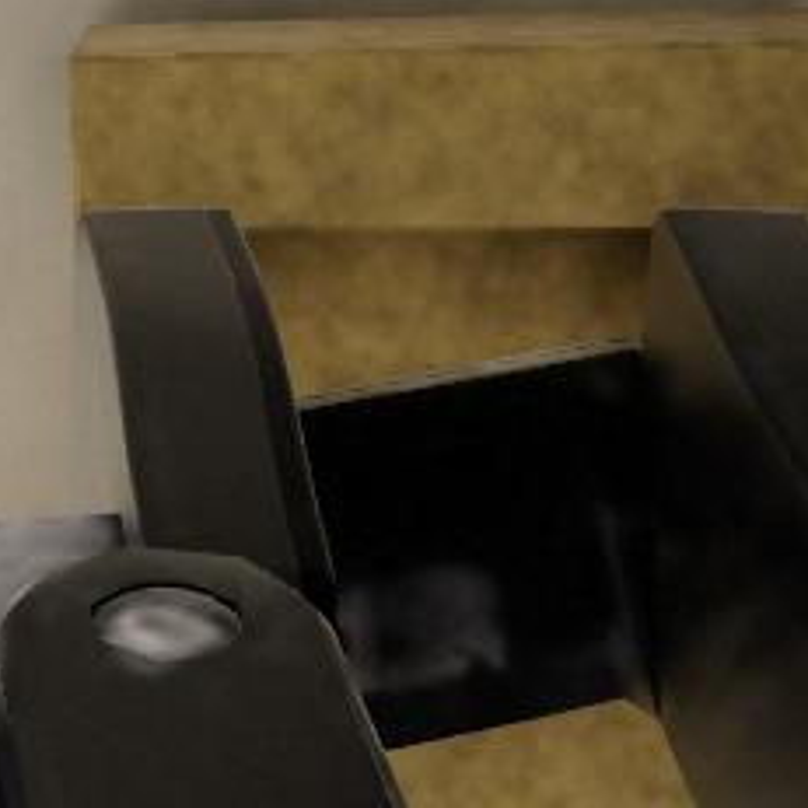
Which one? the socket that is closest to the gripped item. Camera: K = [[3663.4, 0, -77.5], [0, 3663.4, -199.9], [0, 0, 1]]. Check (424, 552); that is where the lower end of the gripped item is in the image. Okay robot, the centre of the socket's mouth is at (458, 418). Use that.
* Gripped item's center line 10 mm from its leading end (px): (465, 593)
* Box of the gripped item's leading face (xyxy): [152, 326, 694, 779]
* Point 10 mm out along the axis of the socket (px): (470, 452)
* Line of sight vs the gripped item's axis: 15°
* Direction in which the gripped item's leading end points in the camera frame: [-0.04, 0.02, 1.00]
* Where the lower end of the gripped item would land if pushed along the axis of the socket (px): (403, 472)
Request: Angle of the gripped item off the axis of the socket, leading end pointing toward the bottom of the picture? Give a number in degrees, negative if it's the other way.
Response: 1
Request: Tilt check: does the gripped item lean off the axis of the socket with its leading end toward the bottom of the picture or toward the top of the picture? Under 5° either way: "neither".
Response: neither
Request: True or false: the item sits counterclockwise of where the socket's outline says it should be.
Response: True.
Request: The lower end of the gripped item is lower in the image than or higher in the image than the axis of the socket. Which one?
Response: Lower
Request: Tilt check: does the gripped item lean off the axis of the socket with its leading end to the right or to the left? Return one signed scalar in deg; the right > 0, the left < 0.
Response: -7
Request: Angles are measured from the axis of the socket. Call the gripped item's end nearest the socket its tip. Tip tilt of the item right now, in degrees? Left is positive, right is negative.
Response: +7°
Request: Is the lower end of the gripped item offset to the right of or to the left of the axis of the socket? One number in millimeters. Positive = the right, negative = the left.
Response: -2.9
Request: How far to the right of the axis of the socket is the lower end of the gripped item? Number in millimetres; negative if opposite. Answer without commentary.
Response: -2.9
